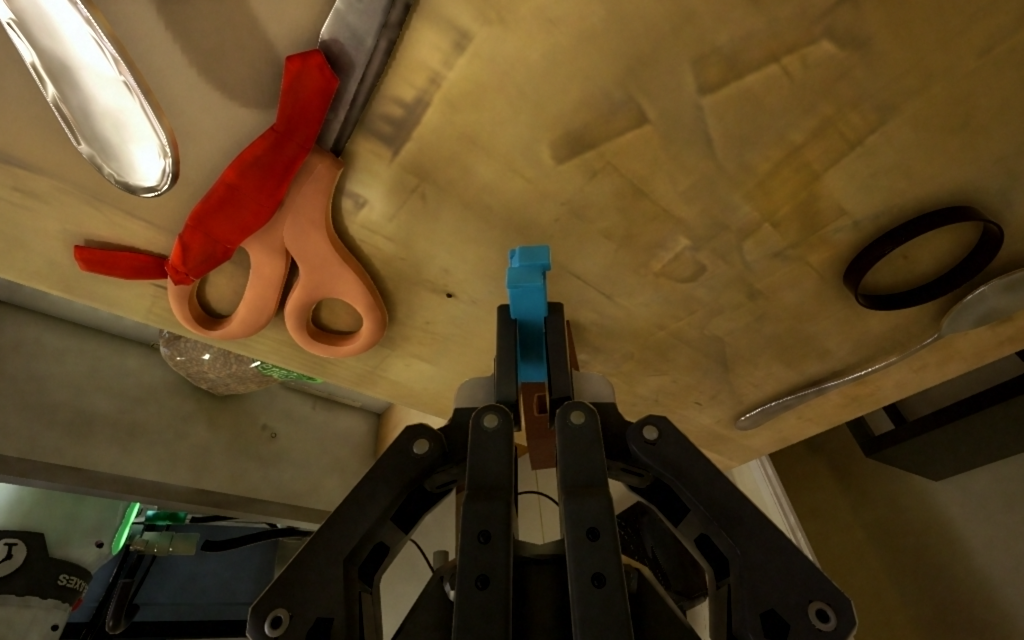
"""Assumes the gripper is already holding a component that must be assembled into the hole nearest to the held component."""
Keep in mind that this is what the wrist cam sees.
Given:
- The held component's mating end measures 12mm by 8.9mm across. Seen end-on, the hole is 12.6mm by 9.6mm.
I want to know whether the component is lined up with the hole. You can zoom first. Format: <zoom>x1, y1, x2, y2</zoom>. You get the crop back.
<zoom>460, 290, 620, 450</zoom>
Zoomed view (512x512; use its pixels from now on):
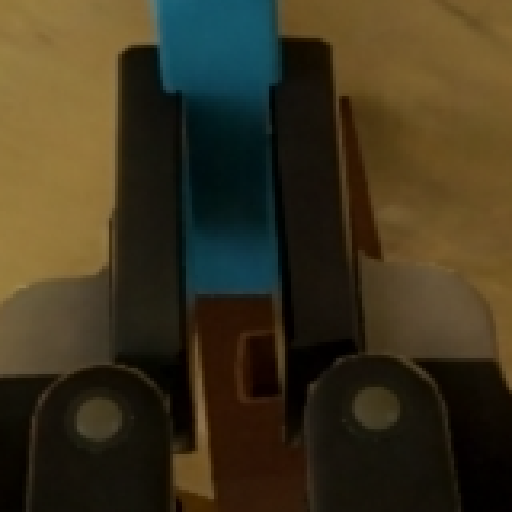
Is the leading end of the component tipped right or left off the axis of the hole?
left
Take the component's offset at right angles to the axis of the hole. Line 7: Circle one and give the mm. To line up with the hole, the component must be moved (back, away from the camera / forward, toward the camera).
Back, away from the camera, 2.6 mm
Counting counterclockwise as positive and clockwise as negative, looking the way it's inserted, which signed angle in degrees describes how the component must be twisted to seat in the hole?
5.6°
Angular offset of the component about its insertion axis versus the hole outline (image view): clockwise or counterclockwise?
clockwise
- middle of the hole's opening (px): (288, 362)
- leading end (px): (238, 266)
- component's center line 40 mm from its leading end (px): (219, 31)
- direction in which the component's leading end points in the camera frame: [0.08, 0.67, 0.74]
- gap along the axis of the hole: 27.6 mm
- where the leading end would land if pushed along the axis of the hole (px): (252, 382)
